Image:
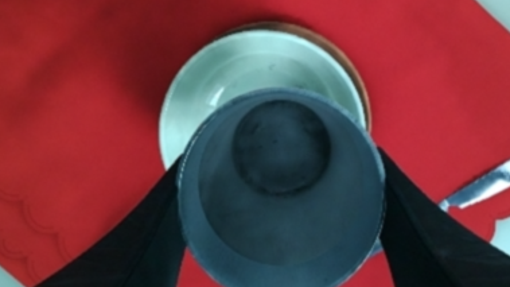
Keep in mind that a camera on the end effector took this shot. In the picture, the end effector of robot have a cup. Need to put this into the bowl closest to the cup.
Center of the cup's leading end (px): (281, 146)
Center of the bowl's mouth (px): (262, 134)
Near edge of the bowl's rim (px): (273, 36)
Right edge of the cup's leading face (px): (328, 152)
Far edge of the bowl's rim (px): (251, 231)
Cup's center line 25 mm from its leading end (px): (281, 157)
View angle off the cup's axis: 12 deg
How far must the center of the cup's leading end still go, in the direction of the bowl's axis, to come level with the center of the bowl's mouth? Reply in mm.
Unclear when looking along the axis: roughly 0 to 12 mm. A look from the side would help.
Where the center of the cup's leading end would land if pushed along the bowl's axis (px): (281, 145)
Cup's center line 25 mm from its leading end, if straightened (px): (281, 160)
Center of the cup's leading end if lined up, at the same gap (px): (262, 135)
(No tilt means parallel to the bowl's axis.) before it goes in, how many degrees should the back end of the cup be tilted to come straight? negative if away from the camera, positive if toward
-4°
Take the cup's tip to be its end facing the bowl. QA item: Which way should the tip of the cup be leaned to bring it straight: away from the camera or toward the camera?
The tip should be leaned 4° toward the camera.
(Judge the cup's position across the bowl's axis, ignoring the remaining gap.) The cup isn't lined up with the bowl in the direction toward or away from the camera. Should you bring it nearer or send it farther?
Nearer
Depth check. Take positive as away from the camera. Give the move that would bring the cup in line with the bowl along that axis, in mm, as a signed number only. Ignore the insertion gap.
-5.3
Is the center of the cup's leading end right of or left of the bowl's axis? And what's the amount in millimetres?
12.3 mm right
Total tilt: 4 deg
